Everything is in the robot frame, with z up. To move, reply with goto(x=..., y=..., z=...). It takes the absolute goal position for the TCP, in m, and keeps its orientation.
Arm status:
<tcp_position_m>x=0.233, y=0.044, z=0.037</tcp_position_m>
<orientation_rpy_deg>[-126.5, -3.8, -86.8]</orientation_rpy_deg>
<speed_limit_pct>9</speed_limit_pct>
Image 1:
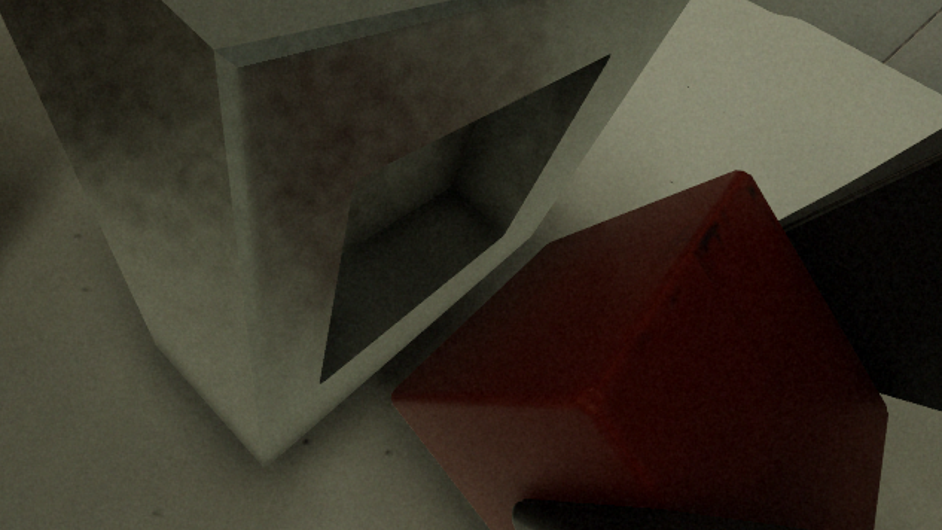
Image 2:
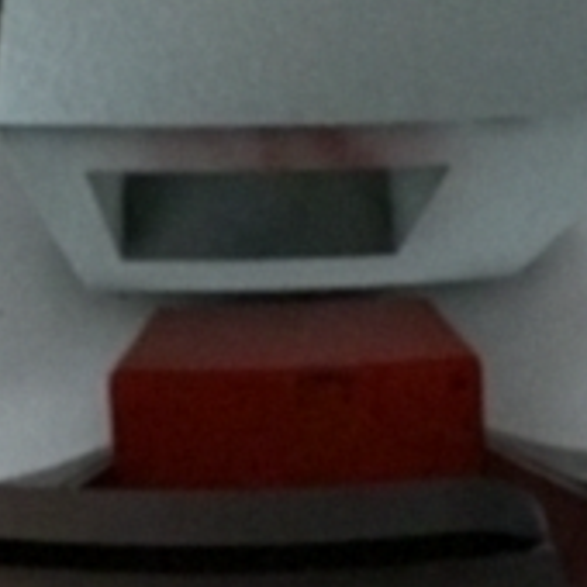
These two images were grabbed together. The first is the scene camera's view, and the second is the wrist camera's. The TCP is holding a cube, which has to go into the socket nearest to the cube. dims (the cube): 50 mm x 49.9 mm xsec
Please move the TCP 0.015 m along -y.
goto(x=0.233, y=0.029, z=0.037)
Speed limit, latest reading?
9%
